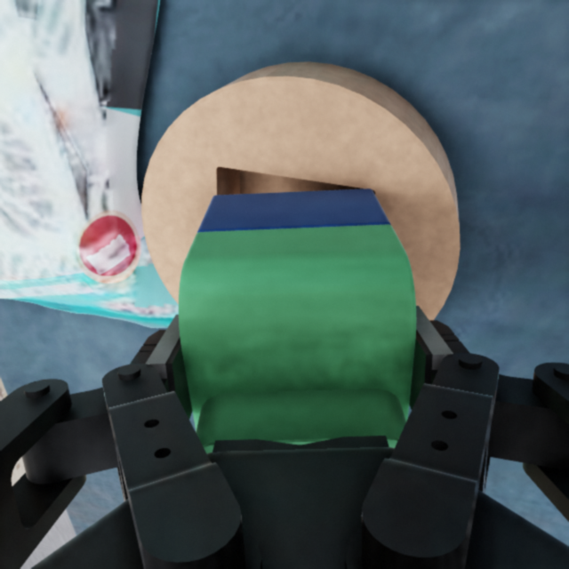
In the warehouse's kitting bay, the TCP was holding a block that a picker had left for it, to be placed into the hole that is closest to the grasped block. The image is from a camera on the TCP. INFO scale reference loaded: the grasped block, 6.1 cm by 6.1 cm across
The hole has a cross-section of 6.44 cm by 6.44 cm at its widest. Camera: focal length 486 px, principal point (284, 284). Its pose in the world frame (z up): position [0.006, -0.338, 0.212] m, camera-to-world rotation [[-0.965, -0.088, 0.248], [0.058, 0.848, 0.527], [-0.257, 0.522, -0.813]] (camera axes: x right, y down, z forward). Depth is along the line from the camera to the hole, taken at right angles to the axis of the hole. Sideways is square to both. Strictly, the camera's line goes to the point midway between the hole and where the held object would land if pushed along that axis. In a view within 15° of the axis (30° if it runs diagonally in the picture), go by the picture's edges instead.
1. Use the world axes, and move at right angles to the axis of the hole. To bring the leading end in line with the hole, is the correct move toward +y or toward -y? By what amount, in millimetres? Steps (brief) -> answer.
Move to the right ≈ -5.0 mm, along [-0.89, 0.45, 0.00]
Move away from the viewer ≈ 1.5 mm, along [0.45, 0.89, 0.00]
y: -5.0 × 0.45 + 1.5 × 0.89 = -0.9 mm
=> -y, 0.9 mm
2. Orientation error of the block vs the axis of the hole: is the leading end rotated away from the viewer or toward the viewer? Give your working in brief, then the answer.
Leading end at (295, 263)
50 mm back along its center line: (297, 330)
If it were straight, that would be at (258, 338)
The difference has a component of 21.1 px toward the viewer
At about 2.35 px/mm, that's 21.1 / 2.35 = 9.0 mm
Its back end leans asin(9.0 / 50) = 10° that way, so its leading end points away from the viewer
=> Away
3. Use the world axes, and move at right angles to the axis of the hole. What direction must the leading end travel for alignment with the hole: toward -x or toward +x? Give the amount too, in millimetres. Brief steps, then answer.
Move to the right ≈ -5.0 mm, along [-0.89, 0.45, 0.00]
Move away from the viewer ≈ 1.5 mm, along [0.45, 0.89, 0.00]
x: -5.0 × -0.89 + 1.5 × 0.45 = 5.1 mm
=> +x, 5.1 mm
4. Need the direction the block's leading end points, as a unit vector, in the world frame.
[0.26, 0.07, -0.96]
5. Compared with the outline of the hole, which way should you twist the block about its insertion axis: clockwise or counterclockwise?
Twist it clockwise.
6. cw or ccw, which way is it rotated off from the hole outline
ccw
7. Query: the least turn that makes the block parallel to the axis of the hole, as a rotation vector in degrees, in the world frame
[-4, 15, 0]
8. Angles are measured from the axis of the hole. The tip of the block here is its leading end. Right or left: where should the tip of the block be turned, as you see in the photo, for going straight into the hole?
right
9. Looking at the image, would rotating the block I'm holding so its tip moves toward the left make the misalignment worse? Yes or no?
Yes
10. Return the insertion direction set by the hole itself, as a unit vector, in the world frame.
[0.00, 0.00, -1.00]
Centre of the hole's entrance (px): (288, 249)
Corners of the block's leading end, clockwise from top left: (212, 194), (372, 187), (367, 324), (228, 329)
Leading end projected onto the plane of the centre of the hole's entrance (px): (300, 252)
